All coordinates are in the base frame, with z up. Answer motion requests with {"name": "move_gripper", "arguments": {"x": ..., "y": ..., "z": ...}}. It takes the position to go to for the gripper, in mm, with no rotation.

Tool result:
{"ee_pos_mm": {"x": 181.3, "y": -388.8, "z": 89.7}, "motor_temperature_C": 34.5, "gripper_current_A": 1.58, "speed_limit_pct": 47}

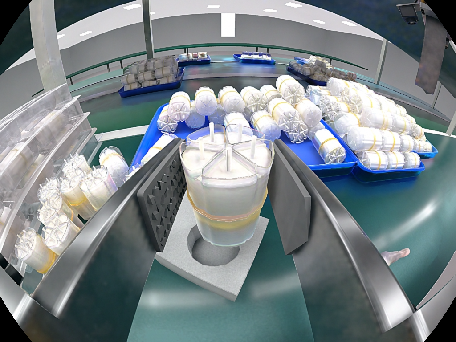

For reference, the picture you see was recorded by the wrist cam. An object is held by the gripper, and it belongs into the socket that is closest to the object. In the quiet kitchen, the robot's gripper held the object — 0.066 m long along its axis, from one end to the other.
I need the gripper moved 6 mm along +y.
{"name": "move_gripper", "arguments": {"x": 181.3, "y": -382.8, "z": 89.7}}
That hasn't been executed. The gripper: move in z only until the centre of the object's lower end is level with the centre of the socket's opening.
{"name": "move_gripper", "arguments": {"x": 181.3, "y": -388.8, "z": 66.3}}
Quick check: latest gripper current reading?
1.58 A
